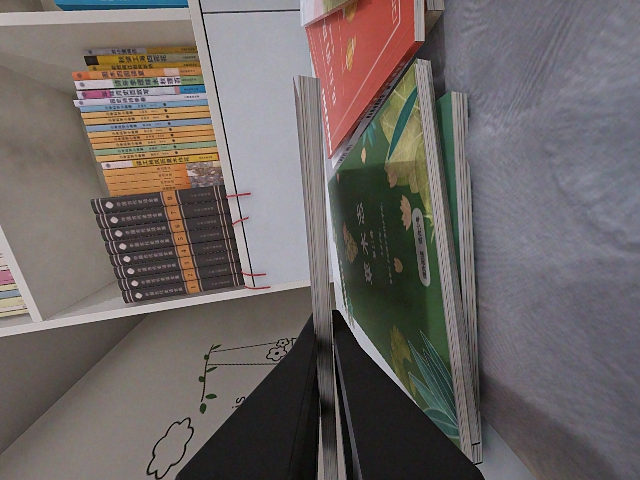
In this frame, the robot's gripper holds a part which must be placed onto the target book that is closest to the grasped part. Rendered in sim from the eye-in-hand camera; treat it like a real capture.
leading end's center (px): (328, 255)
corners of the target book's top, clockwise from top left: (414, 60), (462, 468), (343, 305), (327, 183)
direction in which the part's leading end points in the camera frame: [1.00, -0.05, -0.03]

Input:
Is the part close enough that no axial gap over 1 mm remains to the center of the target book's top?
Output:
no
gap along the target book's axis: 30 mm
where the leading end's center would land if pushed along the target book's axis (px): (362, 250)
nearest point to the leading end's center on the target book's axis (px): (326, 256)
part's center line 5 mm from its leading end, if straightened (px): (322, 256)

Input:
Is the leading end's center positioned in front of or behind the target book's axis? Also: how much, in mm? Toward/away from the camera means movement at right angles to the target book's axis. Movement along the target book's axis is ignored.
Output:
Can't tell exactly from this view: probably between 13 mm in front and 1 mm behind. A closer look or another angle would help.

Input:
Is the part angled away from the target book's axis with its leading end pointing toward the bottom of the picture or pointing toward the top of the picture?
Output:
down

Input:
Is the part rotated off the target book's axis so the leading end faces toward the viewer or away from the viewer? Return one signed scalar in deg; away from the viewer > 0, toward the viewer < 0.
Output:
-8

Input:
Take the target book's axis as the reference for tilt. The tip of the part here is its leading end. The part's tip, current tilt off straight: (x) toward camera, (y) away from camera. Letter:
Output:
x

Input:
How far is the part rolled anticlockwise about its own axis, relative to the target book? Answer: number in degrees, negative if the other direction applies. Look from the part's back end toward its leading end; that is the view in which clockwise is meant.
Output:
-8

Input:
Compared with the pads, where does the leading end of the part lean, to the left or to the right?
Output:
right
